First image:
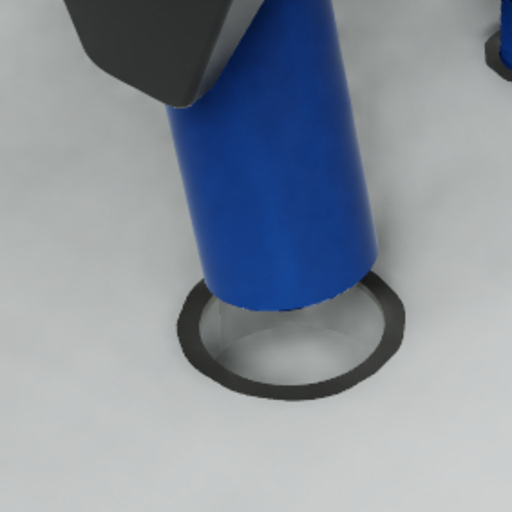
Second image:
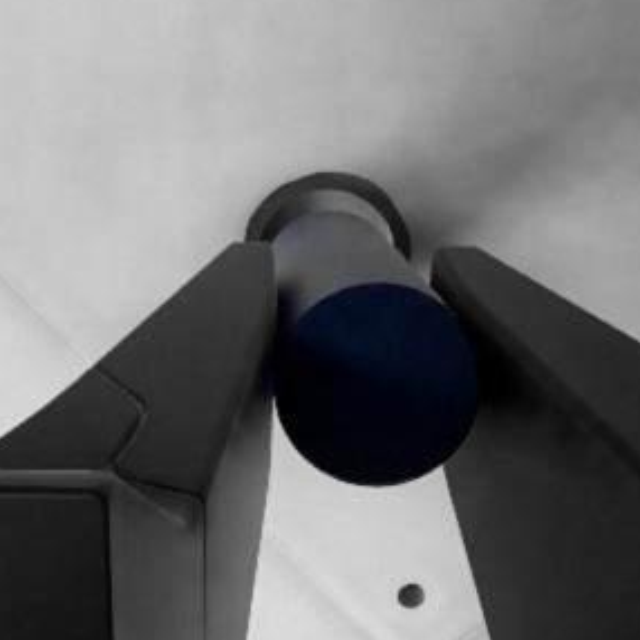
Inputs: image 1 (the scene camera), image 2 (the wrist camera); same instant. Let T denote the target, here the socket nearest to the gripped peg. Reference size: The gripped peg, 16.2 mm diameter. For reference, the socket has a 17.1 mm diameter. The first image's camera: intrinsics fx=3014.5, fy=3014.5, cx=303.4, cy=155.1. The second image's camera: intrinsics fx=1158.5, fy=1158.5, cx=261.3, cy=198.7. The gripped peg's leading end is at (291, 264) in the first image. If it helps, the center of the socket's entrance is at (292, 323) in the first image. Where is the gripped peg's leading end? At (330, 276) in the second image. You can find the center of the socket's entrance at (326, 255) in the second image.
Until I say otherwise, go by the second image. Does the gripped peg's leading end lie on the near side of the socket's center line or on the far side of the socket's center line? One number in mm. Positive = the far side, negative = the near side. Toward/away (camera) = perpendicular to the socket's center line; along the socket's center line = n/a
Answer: 0

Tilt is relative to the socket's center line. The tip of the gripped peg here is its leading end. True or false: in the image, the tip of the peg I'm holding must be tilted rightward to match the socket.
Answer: True

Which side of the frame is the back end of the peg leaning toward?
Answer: Right

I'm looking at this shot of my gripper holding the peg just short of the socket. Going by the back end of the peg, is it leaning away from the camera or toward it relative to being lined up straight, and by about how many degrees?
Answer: Toward the camera, 10°

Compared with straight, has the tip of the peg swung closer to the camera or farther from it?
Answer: farther
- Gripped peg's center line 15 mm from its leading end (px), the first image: (262, 123)
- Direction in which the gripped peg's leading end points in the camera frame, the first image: [0.17, 0.84, 0.51]
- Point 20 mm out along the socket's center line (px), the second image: (336, 316)
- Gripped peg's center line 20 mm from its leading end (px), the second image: (345, 311)
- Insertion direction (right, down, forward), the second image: [0.00, -0.28, 0.96]
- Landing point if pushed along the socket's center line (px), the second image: (326, 257)
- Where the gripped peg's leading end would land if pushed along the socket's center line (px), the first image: (294, 323)
